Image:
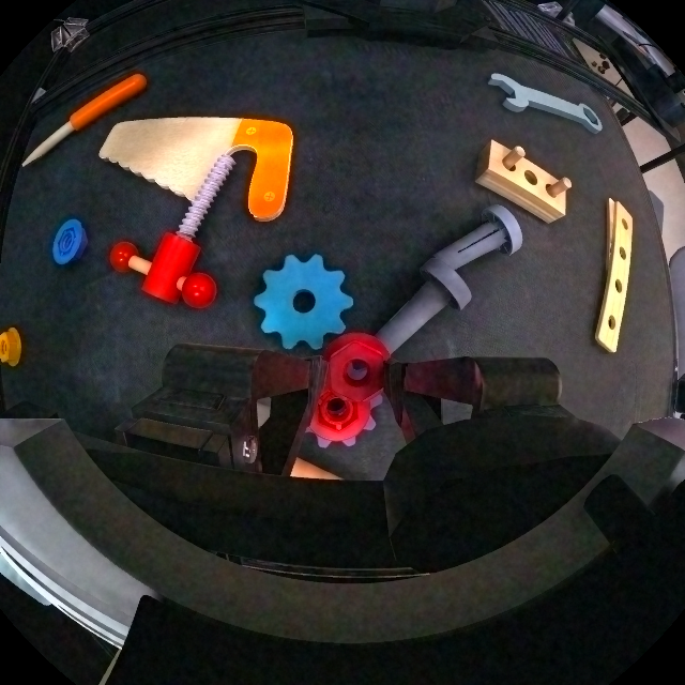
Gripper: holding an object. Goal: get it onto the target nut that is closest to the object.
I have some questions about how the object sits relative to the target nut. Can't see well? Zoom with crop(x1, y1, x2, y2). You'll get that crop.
crop(240, 280, 470, 510)
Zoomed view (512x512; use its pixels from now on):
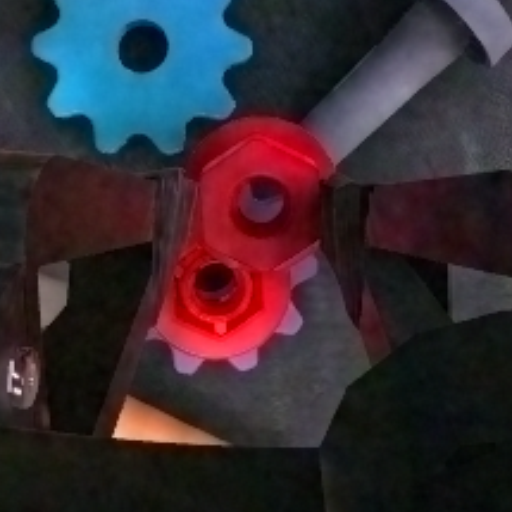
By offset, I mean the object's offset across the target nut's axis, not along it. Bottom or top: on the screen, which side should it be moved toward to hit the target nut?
bottom
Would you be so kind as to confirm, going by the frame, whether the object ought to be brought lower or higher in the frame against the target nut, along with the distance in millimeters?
Lower, 22 mm
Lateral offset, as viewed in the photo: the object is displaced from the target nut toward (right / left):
Right
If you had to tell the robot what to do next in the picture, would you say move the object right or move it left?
I'd say move it left.
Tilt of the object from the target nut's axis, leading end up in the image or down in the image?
Up
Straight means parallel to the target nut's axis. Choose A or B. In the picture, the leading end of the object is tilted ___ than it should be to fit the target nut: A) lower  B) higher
B
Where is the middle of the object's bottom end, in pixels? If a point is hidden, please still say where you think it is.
[260, 195]
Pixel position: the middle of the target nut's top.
[216, 289]
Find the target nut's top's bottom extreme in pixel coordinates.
[217, 361]
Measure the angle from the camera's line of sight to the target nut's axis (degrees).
14 degrees
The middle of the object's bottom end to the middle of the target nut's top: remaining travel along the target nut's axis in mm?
Can't tell exactly from nearly end-on: about 2 to 18 mm. A look from the side would settle it.
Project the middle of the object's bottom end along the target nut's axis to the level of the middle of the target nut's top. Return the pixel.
[257, 193]
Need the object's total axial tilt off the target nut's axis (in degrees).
8 degrees
